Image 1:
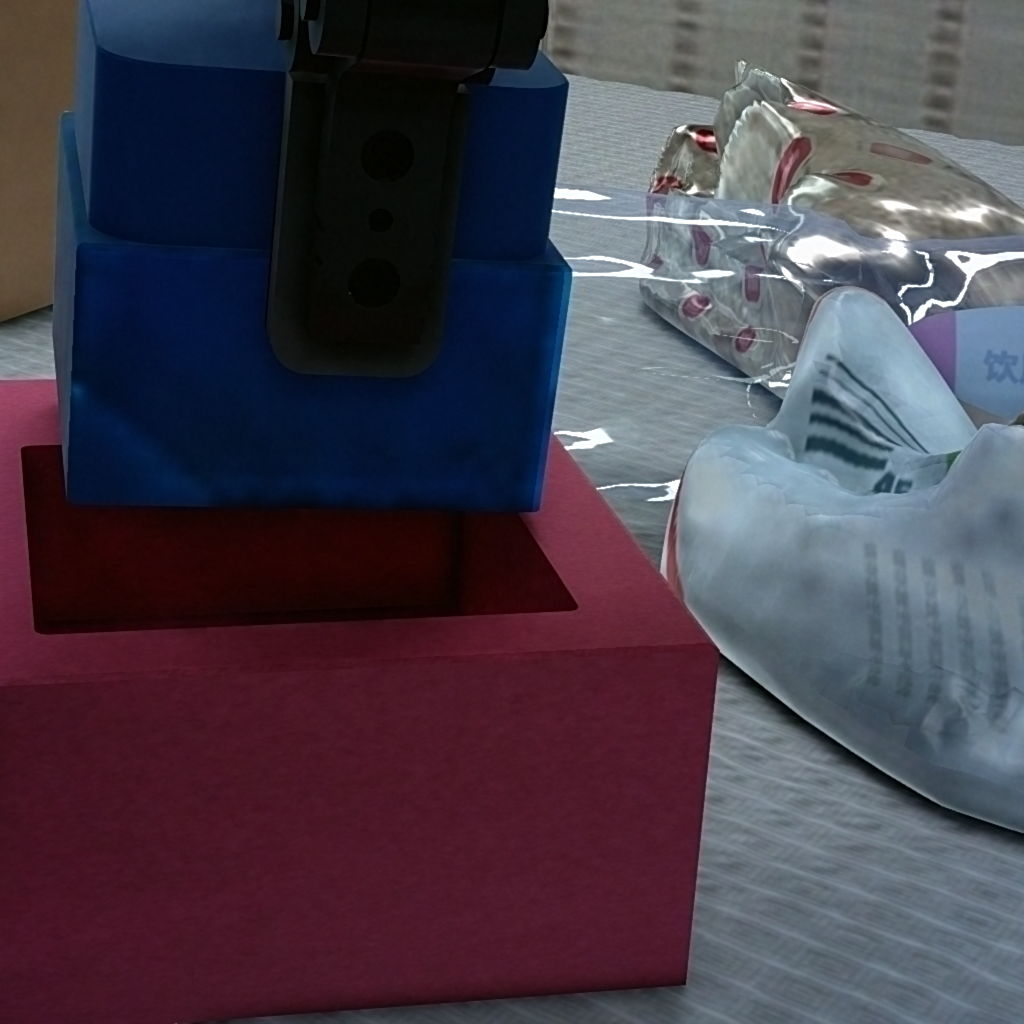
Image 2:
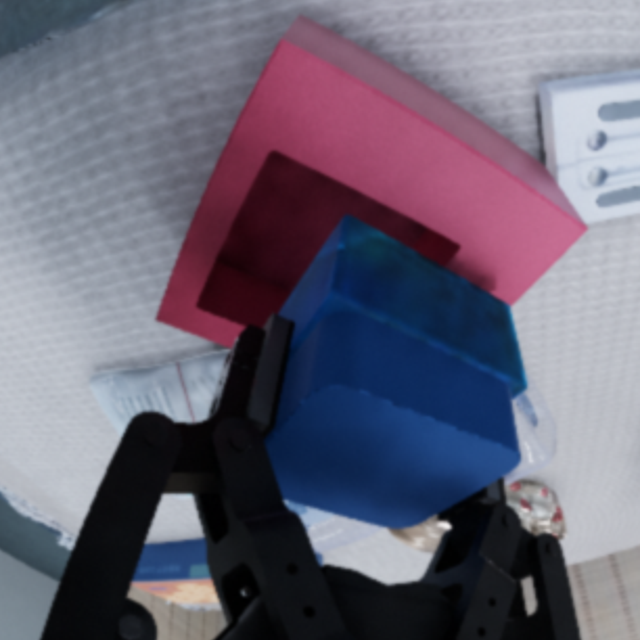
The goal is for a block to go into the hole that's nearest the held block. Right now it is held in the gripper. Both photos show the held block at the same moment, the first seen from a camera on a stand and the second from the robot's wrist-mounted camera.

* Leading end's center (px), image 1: (281, 415)
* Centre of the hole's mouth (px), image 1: (279, 521)
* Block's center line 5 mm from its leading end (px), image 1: (283, 384)
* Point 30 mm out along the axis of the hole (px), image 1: (283, 311)
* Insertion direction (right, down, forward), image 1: [-0.06, 0.93, 0.36]
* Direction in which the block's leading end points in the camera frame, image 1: [-0.12, 0.90, 0.41]
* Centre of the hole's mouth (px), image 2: (320, 276)
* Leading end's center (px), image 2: (380, 324)
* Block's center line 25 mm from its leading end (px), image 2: (377, 380)
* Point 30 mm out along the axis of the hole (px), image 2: (316, 341)
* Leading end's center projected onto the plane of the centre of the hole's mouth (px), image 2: (379, 310)
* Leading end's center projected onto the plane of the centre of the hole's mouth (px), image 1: (280, 458)
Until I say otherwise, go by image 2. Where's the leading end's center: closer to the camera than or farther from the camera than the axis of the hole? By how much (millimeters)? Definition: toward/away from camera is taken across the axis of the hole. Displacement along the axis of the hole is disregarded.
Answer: 16.0 mm farther
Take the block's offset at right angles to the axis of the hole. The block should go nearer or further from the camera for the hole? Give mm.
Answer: Nearer, 16.0 mm.
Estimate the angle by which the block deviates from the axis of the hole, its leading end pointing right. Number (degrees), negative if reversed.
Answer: +5
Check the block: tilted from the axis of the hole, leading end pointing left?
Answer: No
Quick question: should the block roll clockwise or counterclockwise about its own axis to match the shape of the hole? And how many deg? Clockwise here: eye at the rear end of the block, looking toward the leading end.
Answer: 0 degrees
